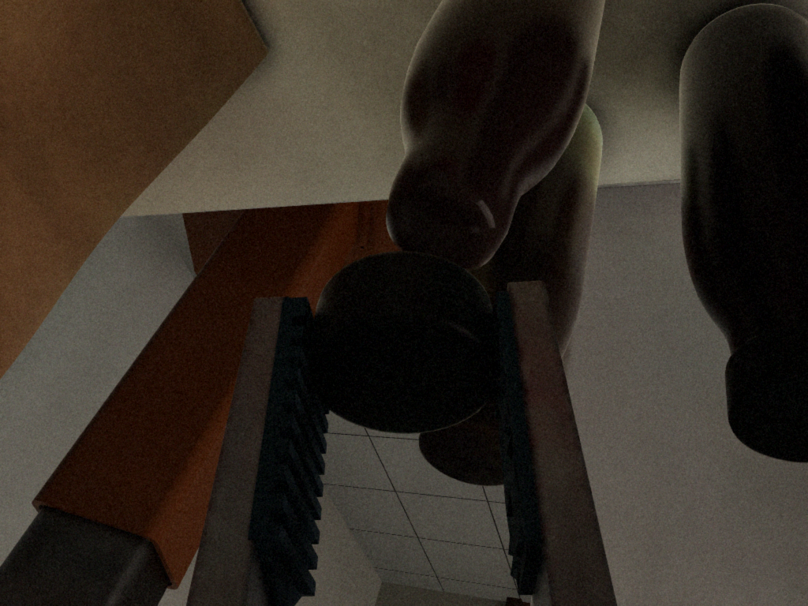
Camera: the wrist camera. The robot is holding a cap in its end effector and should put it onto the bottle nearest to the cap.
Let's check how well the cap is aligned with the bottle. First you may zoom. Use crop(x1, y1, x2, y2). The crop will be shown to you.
crop(250, 80, 600, 430)
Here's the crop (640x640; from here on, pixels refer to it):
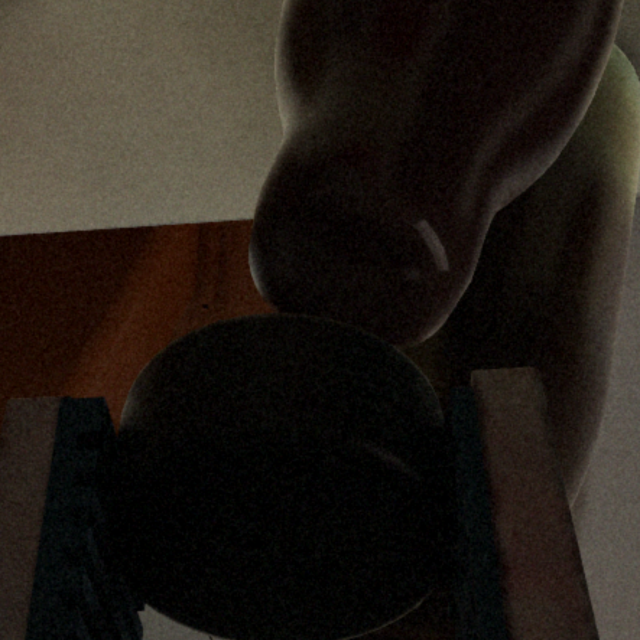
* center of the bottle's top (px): (346, 284)
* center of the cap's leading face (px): (283, 431)
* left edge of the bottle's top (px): (259, 251)
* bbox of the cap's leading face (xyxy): [122, 309, 443, 533]
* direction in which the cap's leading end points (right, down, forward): [0.03, -0.70, 0.71]
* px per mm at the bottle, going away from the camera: 6.6
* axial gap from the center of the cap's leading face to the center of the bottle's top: 26.9 mm
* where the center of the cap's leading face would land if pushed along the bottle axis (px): (347, 266)
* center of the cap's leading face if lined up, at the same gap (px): (282, 450)
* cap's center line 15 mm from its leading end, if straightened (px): (238, 548)
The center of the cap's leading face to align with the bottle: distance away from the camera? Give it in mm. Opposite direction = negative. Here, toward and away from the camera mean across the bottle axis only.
2.7
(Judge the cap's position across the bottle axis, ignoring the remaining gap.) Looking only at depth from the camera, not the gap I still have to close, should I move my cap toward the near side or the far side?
Toward the far side.
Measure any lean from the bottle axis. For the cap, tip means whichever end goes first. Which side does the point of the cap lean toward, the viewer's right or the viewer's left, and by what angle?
The viewer's left, 13°
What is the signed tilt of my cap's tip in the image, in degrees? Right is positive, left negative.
-13°
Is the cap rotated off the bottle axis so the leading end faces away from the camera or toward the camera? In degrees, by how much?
away, 4°
